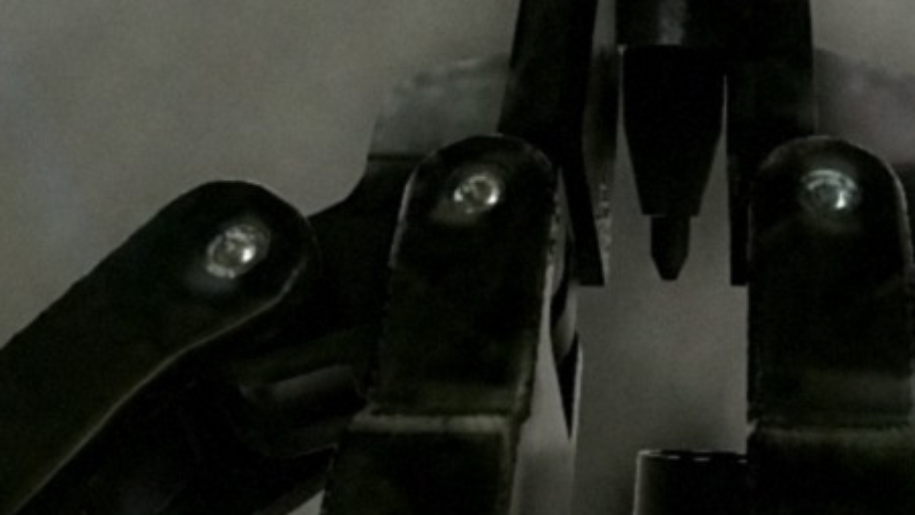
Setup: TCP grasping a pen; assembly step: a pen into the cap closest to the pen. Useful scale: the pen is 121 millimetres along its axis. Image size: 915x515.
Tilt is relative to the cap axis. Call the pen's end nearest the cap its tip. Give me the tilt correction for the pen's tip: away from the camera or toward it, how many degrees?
Toward the camera, 8°
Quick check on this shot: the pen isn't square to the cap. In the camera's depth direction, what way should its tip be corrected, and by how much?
Toward the camera, 8°
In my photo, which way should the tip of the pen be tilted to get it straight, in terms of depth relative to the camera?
Toward the camera
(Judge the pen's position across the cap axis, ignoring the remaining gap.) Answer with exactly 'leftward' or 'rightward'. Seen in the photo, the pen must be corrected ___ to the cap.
rightward
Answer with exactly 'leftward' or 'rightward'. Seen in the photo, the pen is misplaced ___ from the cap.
leftward
